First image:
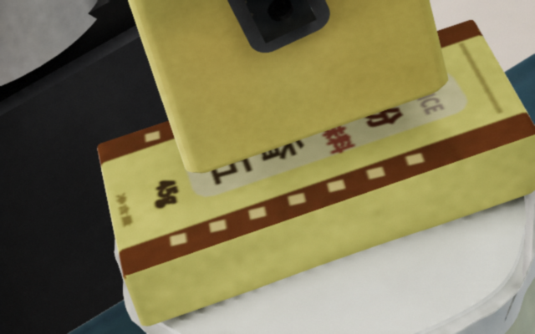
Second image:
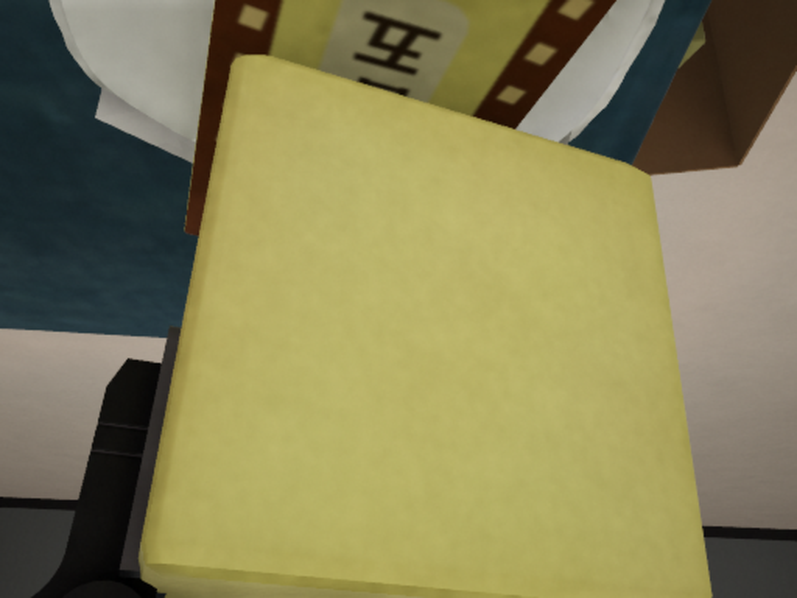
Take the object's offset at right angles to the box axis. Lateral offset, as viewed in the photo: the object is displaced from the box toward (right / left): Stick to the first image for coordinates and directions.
Right

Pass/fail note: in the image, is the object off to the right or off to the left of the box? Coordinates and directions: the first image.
Off to the right

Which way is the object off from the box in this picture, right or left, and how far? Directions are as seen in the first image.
Right, 2.1 mm

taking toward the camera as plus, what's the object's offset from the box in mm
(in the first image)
-10.4 mm
